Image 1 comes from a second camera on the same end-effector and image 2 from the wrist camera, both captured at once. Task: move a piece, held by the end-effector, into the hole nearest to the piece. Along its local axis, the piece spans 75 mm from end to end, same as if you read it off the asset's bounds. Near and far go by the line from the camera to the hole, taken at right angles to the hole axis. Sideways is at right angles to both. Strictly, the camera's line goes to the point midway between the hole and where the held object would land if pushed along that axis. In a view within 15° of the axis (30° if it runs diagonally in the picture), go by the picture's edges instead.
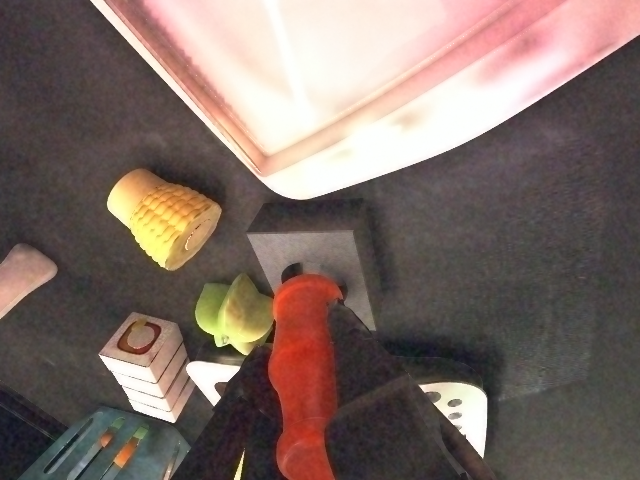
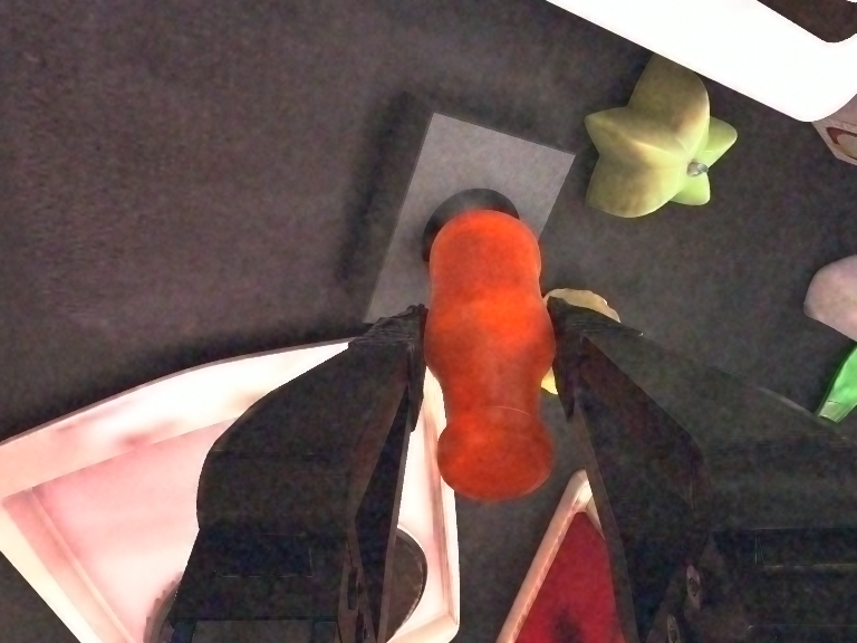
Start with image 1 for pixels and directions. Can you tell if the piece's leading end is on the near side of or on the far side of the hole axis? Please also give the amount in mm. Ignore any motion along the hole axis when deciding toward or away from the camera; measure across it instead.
0.7 mm to the near side

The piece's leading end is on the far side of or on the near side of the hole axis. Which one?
Near side

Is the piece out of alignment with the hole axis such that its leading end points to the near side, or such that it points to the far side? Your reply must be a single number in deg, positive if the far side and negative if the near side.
20

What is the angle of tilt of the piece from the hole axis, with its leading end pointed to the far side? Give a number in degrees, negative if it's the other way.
20

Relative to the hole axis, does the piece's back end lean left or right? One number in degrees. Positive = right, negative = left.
13

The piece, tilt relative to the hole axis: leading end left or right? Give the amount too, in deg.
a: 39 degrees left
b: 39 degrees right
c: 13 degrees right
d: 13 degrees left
d
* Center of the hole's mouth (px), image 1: (314, 286)
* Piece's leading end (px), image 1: (308, 300)
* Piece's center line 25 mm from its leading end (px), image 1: (309, 339)
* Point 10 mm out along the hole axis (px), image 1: (307, 303)
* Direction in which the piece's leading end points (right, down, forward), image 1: [-0.05, -0.45, 0.89]
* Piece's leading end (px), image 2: (484, 254)
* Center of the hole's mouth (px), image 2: (472, 239)
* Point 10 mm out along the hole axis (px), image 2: (487, 253)
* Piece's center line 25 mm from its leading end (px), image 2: (487, 307)
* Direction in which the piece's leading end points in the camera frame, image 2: [0.04, -0.61, 0.79]
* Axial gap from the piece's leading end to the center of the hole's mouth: 9.1 mm
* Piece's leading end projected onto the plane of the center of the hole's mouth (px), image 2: (470, 241)
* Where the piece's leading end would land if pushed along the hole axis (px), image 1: (313, 285)
